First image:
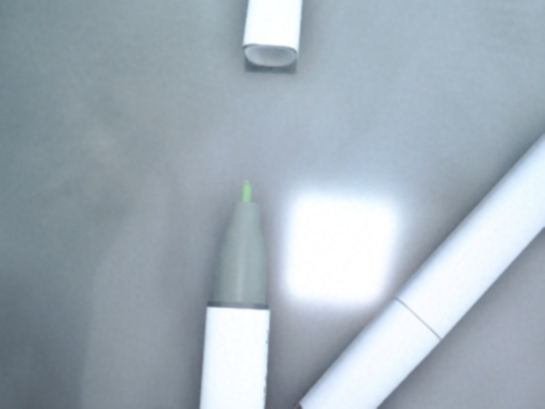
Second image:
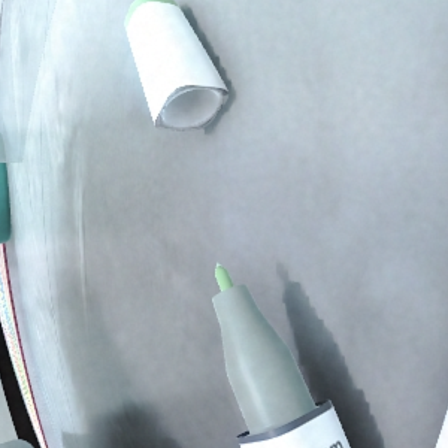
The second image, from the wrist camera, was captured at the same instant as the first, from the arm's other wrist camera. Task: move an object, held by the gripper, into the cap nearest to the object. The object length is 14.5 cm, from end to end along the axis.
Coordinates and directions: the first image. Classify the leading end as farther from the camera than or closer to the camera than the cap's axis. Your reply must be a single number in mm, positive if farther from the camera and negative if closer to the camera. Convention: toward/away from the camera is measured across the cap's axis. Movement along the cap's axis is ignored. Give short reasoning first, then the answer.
The first image: leading end at [247, 179], cap at [270, 56]
The second image: leading end at [216, 262], cap at [191, 109]
Let g be the gap along the axis, d the offset away from the first image's camera, and s the offset to the right in the first image
s ≈ -2.6 mm
In the first image it looks 29.5 mm out along the axis: 0.92 g + 0.39 d = 29.5
In the second image it looks -6.3 mm across the axis (right is positive): 0.71 d + 0.71 s = -6.3
Solving: g = 34.7 mm, d = -6.3 mm
Final answer: -6.3
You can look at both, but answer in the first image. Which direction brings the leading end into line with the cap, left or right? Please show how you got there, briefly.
Leading end at [247, 179], cap at [270, 56]
Gap along the axis ≈ 34.7 mm
Pushed straight in, it lands at [261, 45]
Its miss has a component of 10.2 px left
Scale that way ≈ 3.89 px/mm
Offset = 10.2 / 3.89 = 2.6 mm
Final answer: Right
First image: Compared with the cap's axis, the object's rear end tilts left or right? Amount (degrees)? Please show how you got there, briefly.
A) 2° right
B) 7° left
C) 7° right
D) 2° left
Leading end at [247, 179]
30 mm back along its center line: [239, 304]
If it were straight, that would be at [233, 304]
The difference has a component of 5.4 px right
At about 4.26 px/mm, that's 5.4 / 4.26 = 1.3 mm
Its rear end leans asin(1.3 / 30) = 2° that way, so its leading end points left
Final answer: A
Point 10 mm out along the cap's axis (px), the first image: [266, 93]
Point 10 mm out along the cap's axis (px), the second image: [206, 145]
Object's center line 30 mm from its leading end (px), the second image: [283, 421]
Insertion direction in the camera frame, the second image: [-0.36, -0.92, 0.14]
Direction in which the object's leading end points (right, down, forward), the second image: [-0.38, -0.91, 0.17]
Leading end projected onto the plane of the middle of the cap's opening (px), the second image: [161, 114]
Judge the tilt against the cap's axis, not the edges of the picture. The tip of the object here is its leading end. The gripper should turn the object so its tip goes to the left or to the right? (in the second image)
So the tip goes to the right.
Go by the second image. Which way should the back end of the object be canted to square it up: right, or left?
It should be canted left.
